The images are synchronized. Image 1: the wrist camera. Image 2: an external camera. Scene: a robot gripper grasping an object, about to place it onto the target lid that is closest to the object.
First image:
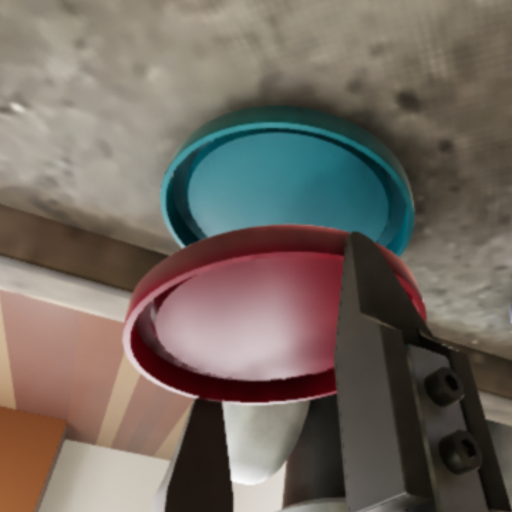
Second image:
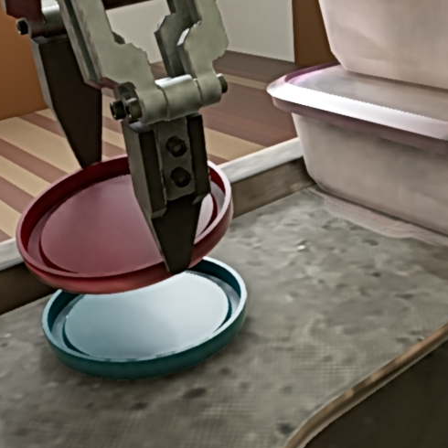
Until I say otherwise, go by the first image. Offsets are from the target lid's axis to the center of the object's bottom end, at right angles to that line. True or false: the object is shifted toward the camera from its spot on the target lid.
False
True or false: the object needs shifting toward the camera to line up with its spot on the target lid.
True
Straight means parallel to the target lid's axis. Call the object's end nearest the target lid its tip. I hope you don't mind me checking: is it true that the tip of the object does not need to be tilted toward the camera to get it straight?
No
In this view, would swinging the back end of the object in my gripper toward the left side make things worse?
No
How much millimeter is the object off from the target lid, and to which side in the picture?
0.9 mm to the right
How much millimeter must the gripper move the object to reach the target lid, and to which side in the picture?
0.9 mm to the left
